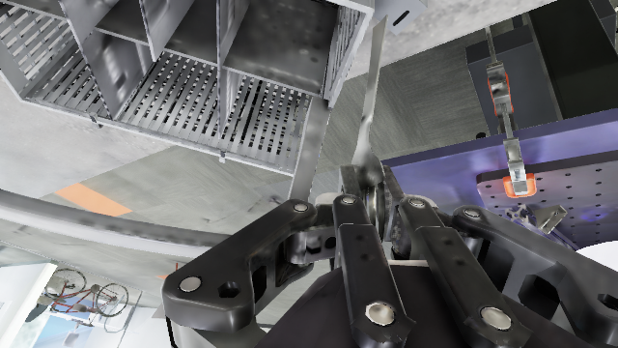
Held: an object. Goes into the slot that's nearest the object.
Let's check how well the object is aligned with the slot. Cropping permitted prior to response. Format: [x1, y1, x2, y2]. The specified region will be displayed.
[320, 0, 420, 100]
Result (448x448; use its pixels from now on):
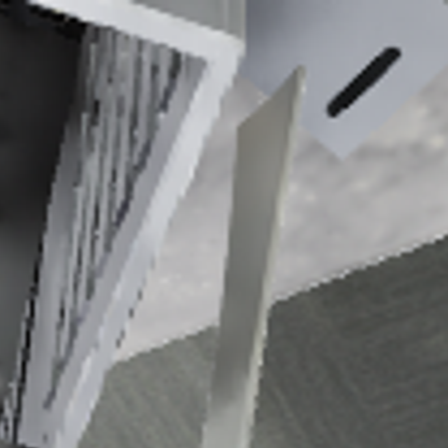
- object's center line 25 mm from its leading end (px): (263, 202)
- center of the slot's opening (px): (362, 82)
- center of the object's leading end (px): (271, 98)
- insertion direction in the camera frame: [0.17, -0.83, 0.54]
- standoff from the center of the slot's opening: 16 mm
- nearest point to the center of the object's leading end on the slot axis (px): (360, 141)
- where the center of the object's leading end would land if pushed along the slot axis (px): (277, 41)
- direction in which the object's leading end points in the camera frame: [0.16, -0.84, 0.52]
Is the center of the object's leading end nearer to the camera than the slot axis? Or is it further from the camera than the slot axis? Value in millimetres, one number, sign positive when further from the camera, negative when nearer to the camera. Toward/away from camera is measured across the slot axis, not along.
-8
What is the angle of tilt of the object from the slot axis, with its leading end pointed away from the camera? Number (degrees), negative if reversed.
-1
